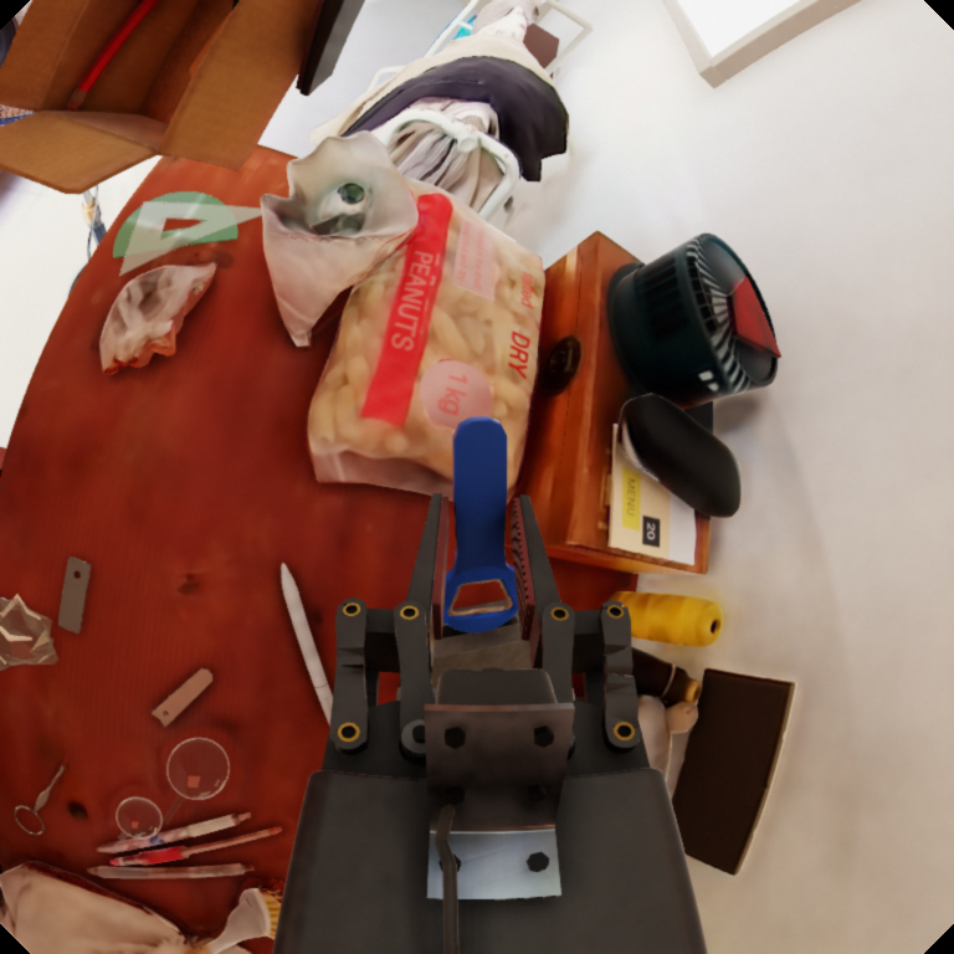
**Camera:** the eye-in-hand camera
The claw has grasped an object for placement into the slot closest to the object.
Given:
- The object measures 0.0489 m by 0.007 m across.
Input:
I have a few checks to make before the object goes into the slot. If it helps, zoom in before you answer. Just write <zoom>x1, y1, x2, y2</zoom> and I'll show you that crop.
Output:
<zoom>310, 350, 670, 710</zoom>
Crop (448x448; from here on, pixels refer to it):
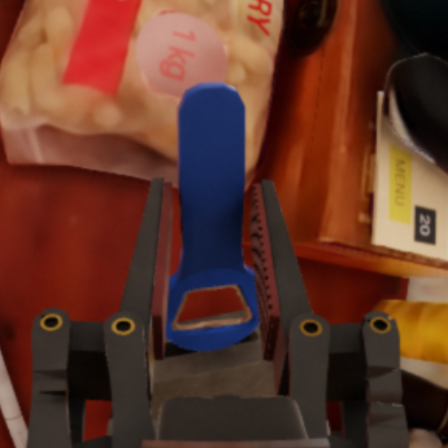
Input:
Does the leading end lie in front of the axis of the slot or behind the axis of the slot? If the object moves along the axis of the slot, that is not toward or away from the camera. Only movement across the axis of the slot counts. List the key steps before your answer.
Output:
Leading end at (211, 347), slot at (205, 342)
Gap along the axis ≈ 6.8 mm
Pushed straight in, it lands at (211, 357)
Its miss has a component of 14.2 px toward the viewer
Scale that way ≈ 1.43 px/mm
Offset = 14.2 / 1.43 = 9.9 mm
=> In front
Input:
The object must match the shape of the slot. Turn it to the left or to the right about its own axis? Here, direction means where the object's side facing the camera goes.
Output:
Right
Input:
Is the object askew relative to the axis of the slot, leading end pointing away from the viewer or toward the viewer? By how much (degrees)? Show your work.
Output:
If it were straight, the object would be seen about 46° from end-on
It's seen about 46° from end-on
Its back end leans 46 - 46 = 0°
=> 0°
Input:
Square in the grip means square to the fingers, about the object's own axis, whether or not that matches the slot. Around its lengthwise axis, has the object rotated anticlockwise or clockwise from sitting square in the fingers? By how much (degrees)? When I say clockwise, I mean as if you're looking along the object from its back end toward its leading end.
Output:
Anticlockwise, 10°
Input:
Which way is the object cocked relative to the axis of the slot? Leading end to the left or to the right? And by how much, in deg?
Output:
Right, 1°
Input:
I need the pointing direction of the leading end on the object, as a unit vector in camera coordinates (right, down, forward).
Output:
[0.00, 0.91, 0.42]
